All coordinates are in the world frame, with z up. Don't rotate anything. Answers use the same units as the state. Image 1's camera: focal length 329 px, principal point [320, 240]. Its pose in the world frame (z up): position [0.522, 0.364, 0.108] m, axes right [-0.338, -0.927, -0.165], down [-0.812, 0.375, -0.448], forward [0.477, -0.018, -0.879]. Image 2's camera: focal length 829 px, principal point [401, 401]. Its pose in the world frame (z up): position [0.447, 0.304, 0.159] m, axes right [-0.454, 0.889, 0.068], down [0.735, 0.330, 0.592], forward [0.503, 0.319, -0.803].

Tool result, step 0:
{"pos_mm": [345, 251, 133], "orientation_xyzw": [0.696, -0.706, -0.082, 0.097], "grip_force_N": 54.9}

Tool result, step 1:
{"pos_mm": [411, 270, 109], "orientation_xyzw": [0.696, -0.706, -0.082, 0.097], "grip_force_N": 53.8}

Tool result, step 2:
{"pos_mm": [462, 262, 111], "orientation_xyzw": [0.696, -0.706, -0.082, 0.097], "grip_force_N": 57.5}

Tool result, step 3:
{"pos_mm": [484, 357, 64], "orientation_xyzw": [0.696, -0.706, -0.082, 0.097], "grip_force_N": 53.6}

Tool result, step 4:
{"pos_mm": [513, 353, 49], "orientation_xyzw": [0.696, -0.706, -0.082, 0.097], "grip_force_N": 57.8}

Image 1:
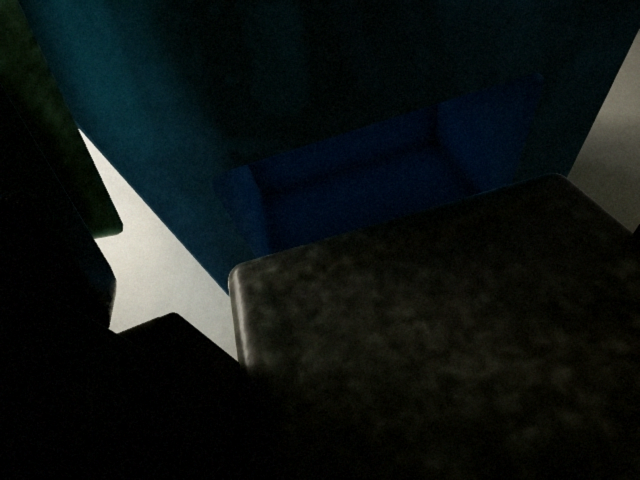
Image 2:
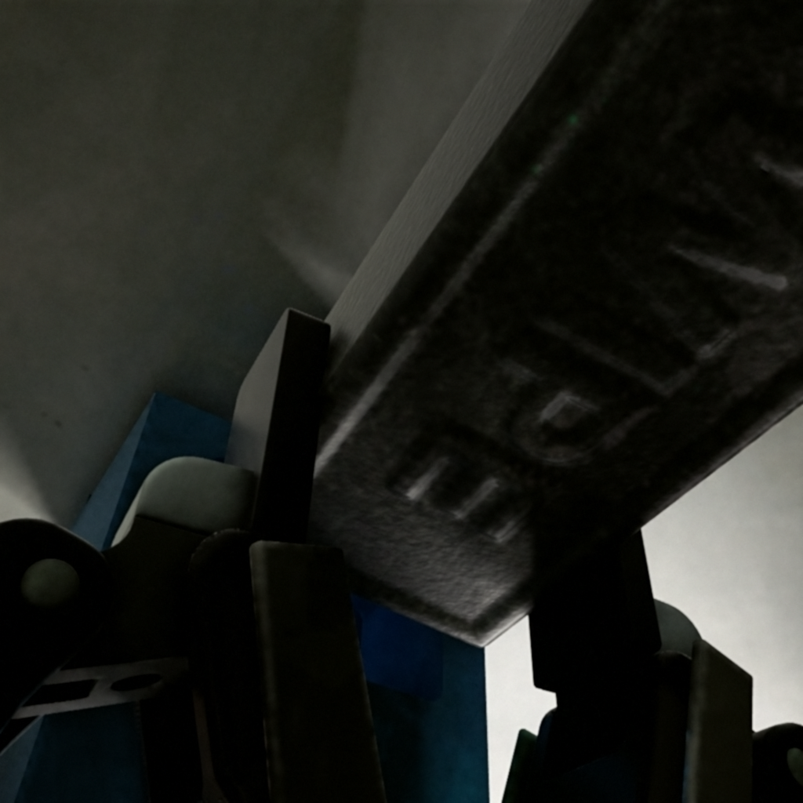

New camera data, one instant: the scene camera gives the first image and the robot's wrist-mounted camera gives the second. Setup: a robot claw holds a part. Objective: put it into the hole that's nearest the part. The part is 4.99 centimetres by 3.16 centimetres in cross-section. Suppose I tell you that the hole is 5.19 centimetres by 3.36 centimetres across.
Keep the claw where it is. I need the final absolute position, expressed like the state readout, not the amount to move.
[513, 353, 49]
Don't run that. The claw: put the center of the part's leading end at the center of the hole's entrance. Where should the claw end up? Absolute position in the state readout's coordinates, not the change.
[525, 349, 52]
